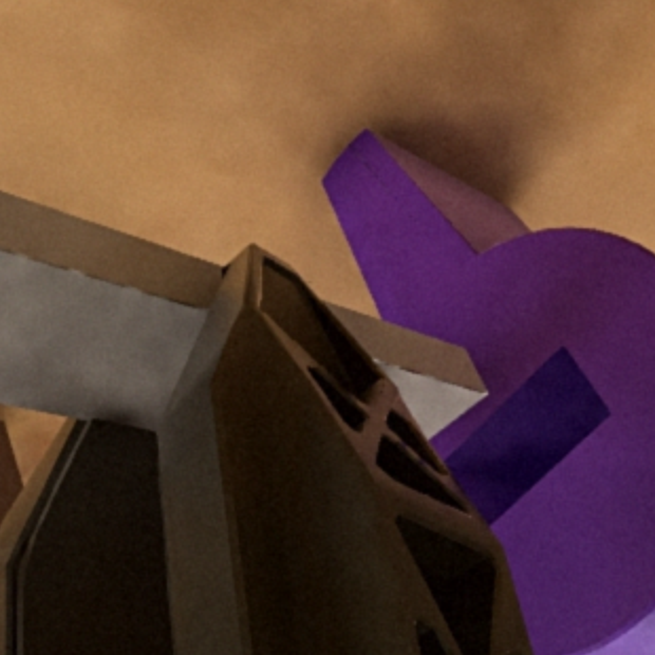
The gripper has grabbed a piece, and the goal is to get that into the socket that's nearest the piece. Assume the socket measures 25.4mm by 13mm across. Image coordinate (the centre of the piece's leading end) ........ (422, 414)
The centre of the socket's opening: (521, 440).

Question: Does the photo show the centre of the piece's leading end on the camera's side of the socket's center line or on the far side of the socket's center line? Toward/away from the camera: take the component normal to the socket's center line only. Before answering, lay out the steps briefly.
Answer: Leading end at (422, 414), socket at (521, 440)
Gap along the axis ≈ 11.7 mm
Pushed straight in, it lands at (474, 431)
Its miss has a component of 47.5 px away from the camera
Scale that way ≈ 5.7 px/mm
Offset = 47.5 / 5.7 = 8.3 mm
Final answer: far side
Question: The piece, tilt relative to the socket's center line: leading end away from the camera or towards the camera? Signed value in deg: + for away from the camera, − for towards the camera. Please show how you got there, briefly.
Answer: If it were straight, the piece would be seen about 42° from end-on
It's seen about 38° from end-on
Its tail end leans 42 - 38 = 4° towards the camera, so its leading end points away from the camera
Final answer: +4
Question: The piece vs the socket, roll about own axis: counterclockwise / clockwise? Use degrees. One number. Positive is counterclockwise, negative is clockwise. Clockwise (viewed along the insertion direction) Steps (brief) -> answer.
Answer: Across its leading end, its midline runs from (370, 456) to (476, 370)
Matched to the socket, that would run from (373, 462) to (472, 364)
So it's rolled about 6° clockwise
Final answer: -6
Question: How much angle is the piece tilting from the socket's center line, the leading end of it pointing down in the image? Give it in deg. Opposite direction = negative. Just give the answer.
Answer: -1
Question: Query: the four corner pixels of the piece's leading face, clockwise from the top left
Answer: (360, 433), (464, 347), (488, 394), (381, 479)
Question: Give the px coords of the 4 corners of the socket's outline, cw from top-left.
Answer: (439, 465), (563, 344), (611, 413), (480, 535)
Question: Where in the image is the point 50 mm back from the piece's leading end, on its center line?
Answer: (134, 333)
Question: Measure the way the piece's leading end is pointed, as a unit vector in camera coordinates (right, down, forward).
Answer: [0.61, 0.15, 0.77]
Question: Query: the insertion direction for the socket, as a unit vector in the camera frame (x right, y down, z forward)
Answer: [0.66, 0.19, 0.73]
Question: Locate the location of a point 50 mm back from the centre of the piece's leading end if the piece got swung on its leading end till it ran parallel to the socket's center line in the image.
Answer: (118, 316)
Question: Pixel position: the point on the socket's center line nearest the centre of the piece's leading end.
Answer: (469, 423)
